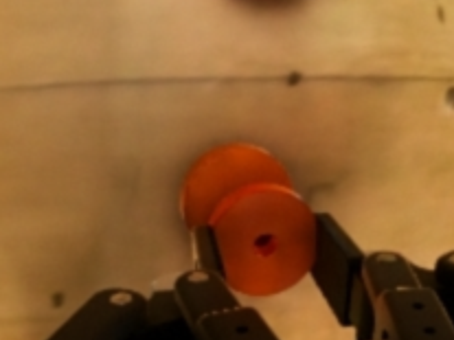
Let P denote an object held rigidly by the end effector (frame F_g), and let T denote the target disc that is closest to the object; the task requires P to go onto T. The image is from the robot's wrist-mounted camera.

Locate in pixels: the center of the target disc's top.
(240, 204)
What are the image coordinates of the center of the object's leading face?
(260, 235)
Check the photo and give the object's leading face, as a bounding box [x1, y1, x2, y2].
[205, 182, 313, 285]
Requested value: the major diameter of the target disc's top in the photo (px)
114
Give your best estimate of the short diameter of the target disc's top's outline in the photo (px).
103
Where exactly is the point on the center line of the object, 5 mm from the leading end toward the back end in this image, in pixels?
(263, 241)
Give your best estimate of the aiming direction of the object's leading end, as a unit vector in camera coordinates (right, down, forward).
[-0.02, -0.20, 0.98]
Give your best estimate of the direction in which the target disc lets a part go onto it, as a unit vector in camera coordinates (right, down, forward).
[-0.13, -0.26, 0.96]
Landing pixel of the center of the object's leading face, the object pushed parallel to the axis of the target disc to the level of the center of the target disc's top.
(256, 229)
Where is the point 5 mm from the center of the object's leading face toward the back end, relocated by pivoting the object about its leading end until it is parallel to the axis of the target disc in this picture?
(264, 241)
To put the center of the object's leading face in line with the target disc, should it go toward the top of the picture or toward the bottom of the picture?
Up
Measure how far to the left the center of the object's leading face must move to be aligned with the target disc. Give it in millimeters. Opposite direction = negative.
+6.0
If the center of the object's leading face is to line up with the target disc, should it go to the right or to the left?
Left
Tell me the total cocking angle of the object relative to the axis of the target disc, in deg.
7
